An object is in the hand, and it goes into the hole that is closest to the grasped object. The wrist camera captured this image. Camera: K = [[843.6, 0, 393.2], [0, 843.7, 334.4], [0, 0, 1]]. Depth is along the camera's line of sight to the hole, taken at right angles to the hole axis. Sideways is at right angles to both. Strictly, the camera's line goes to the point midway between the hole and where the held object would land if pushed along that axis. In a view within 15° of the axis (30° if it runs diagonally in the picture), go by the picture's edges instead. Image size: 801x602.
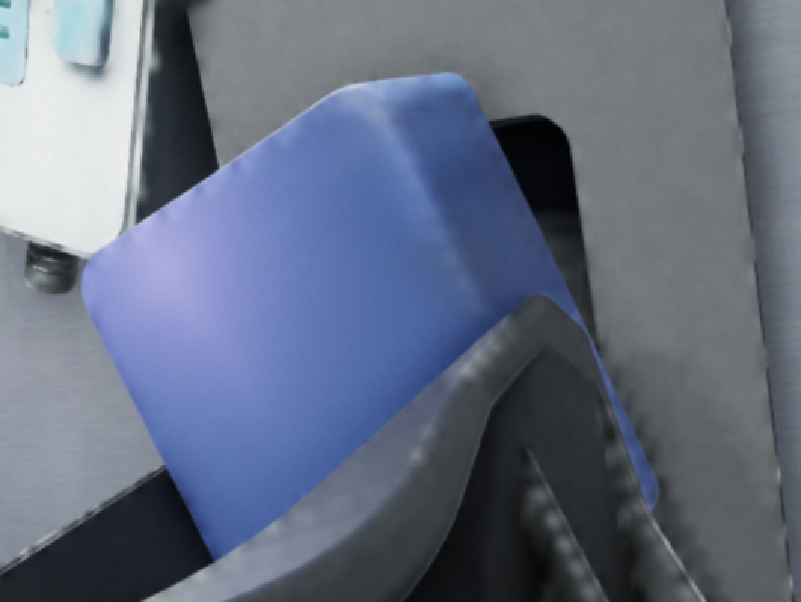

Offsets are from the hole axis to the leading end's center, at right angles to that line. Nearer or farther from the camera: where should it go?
farther
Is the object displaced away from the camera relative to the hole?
No
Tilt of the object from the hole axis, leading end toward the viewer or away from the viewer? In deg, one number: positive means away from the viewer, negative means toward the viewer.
-5.6
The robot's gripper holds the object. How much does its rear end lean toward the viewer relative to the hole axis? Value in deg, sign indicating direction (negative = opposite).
-5.6
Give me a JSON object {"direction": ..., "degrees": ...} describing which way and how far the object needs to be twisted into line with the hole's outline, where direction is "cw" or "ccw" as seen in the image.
{"direction": "cw", "degrees": 16.0}
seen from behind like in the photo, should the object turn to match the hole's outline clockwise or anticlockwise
clockwise
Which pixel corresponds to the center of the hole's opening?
(441, 332)
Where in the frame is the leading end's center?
(420, 345)
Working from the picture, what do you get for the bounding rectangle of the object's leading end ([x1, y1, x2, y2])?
[210, 57, 670, 571]
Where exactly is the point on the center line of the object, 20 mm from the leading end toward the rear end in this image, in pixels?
(363, 384)
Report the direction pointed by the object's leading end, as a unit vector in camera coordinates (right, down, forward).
[0.45, -0.28, 0.85]
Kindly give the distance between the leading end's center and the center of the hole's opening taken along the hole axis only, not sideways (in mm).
23.3
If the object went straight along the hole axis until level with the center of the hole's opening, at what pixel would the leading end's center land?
(464, 318)
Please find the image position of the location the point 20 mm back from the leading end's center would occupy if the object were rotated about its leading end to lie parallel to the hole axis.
(371, 375)
